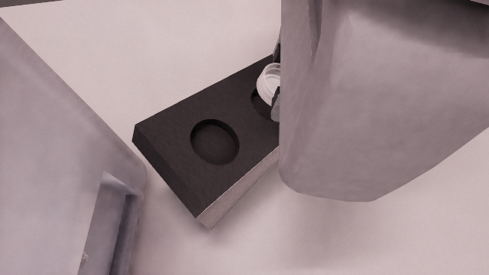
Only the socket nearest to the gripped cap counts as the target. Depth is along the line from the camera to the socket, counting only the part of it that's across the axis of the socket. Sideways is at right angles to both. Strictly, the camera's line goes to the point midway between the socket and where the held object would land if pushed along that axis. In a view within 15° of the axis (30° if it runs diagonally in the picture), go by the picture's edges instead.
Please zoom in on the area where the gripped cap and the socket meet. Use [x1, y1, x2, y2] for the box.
[210, 60, 310, 160]
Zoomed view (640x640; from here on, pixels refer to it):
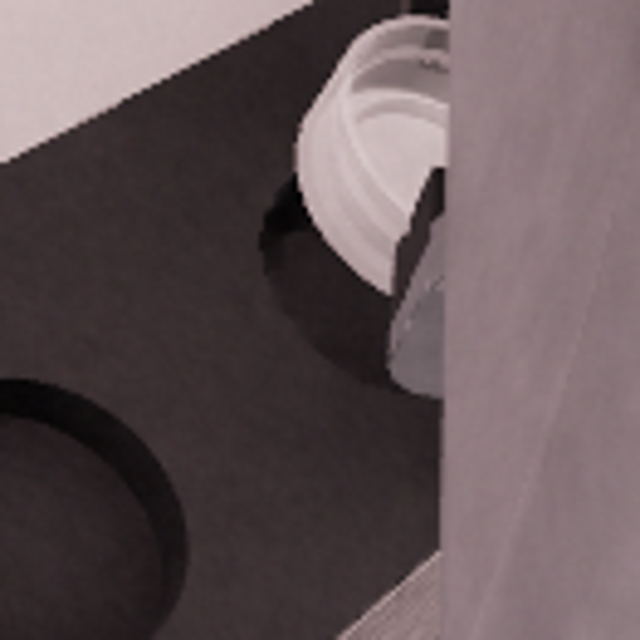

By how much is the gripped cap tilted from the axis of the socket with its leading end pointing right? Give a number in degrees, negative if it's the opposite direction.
-1.1

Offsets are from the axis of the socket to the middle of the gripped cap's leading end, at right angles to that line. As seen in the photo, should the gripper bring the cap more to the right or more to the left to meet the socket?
It should bring it more to the right.

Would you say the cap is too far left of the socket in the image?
Yes

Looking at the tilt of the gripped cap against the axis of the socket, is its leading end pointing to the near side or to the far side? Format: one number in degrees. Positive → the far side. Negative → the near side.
0.1
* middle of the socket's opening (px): [386, 276]
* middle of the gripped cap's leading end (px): [418, 201]
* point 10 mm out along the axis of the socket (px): [428, 226]
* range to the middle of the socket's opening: 22.2 cm

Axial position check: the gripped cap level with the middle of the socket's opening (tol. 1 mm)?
no
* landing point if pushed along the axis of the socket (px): [366, 266]
